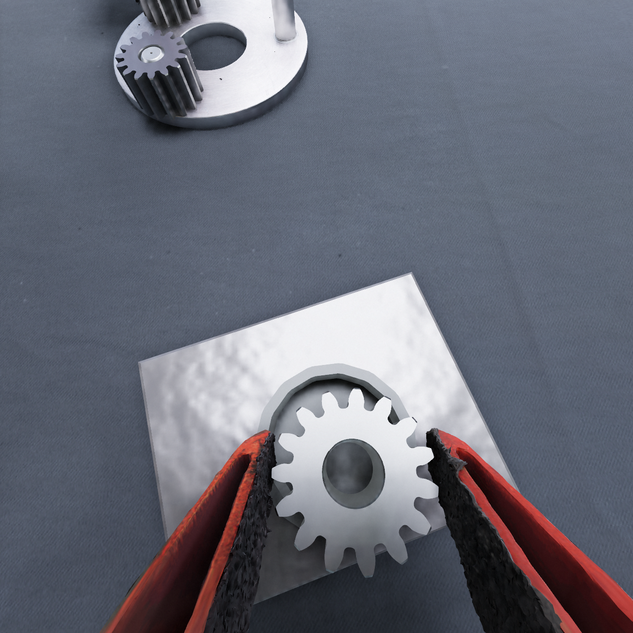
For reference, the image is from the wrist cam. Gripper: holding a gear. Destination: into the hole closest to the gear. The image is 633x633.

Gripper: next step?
Swing the gear's tail end 5.5 deg down in the image, pivoting on its leading end. Shift the gear 4 mm left and 7 mm up in the image. Then slide it straight in.
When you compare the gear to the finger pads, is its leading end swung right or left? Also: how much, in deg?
Right, 0.7 deg
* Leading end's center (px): x=349, y=467
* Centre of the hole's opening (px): x=335, y=444
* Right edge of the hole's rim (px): x=406, y=444
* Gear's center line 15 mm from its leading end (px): x=351, y=470
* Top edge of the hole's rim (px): x=334, y=373
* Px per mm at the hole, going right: 2.9
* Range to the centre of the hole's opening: 11.4 cm
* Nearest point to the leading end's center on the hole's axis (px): x=335, y=444
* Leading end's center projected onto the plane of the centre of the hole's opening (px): x=348, y=465
